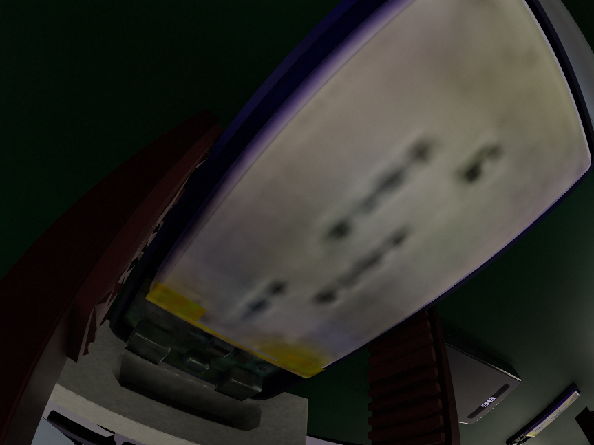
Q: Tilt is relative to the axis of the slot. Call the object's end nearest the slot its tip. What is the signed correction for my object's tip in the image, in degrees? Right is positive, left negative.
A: 10°

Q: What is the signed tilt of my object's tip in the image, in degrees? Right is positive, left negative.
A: -10°

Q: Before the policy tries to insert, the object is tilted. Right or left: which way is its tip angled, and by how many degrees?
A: Left, 10 degrees

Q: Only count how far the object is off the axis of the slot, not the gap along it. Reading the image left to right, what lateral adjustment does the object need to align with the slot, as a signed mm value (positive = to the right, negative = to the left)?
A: +6 mm

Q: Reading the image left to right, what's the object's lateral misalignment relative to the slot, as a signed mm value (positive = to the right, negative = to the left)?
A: -6 mm

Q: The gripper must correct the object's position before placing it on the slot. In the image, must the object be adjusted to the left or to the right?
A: To the right

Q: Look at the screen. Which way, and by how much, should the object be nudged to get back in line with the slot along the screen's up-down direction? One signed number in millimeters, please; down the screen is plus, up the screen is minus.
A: +5 mm

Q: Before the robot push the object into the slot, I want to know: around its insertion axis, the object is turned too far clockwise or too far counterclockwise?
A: Too far counterclockwise

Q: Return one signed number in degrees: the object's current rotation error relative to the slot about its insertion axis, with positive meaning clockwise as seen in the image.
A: -2
